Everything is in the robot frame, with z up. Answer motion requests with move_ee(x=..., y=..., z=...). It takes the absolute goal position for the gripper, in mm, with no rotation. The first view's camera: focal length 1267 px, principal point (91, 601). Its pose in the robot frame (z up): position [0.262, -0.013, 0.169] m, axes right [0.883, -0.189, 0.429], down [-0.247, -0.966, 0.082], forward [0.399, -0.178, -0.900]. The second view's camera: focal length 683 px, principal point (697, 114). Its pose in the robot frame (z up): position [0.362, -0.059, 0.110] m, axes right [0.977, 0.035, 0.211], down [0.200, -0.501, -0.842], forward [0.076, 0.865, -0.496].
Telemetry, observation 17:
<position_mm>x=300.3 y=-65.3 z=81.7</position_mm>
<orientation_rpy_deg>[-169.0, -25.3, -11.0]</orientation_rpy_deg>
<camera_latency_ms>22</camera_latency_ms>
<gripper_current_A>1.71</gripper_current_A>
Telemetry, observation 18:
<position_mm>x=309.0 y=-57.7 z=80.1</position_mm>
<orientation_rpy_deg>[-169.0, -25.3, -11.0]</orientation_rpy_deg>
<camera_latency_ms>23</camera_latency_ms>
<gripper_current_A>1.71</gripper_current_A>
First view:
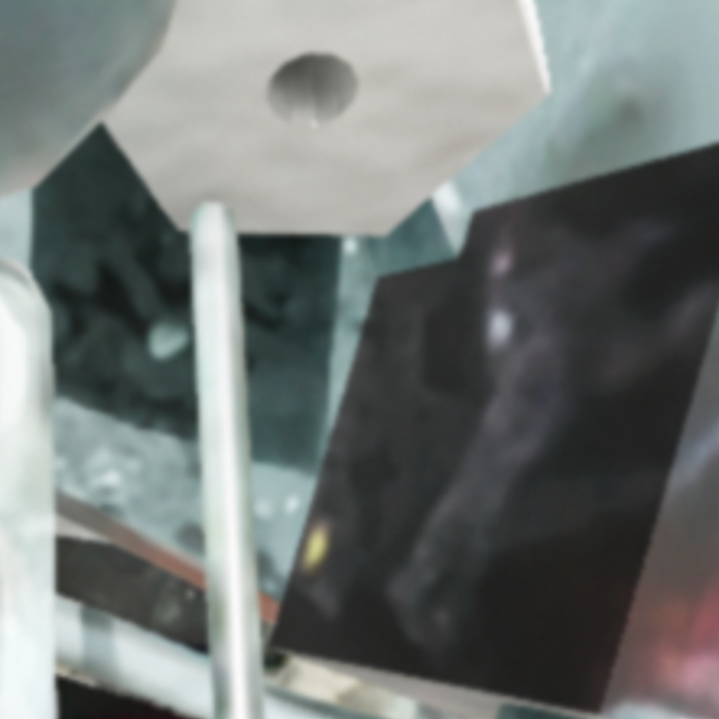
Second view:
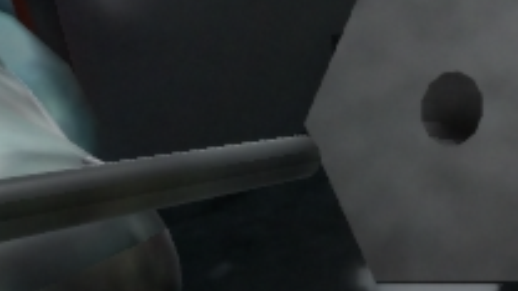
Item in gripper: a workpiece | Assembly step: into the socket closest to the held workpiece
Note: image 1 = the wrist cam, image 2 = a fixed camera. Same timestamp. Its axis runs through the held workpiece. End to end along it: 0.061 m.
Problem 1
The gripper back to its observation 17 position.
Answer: move_ee(x=300.3, y=-65.3, z=81.7)

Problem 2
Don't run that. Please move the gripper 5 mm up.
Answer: move_ee(x=309.0, y=-57.7, z=85.1)

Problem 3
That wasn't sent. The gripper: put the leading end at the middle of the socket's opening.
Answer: move_ee(x=320.3, y=-48.3, z=83.0)
